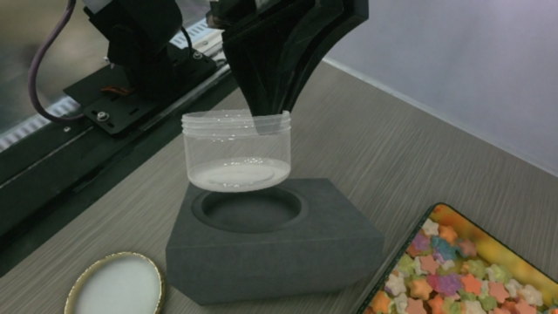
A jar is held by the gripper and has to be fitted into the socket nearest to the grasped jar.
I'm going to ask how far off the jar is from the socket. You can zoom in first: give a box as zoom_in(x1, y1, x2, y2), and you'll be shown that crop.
zoom_in(130, 80, 340, 290)
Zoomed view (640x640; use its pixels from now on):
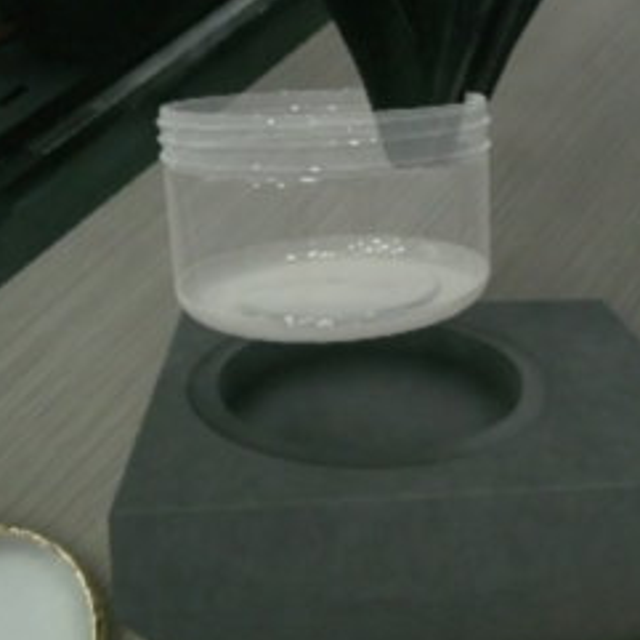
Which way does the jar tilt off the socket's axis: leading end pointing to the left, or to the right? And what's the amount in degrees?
4 deg right
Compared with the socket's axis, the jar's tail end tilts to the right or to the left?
Left
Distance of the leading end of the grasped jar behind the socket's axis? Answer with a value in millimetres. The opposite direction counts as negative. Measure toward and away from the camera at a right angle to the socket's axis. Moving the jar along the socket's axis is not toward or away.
1.7
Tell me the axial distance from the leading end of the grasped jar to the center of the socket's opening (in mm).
21.8
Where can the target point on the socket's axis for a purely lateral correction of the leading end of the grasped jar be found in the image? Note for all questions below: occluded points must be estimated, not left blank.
x=375, y=299
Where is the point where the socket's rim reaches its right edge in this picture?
x=521, y=374
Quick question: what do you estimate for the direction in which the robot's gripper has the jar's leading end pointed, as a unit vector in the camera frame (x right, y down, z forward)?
[0.02, 0.97, 0.23]
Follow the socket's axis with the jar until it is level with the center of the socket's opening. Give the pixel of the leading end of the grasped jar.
x=337, y=371
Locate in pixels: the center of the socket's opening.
x=373, y=374
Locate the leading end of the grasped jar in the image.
x=337, y=296
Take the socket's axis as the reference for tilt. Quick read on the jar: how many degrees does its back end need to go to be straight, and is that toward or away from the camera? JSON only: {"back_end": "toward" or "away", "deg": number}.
{"back_end": "toward", "deg": 3}
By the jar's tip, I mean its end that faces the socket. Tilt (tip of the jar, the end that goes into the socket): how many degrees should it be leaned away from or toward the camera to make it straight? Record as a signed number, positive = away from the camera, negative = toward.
3°
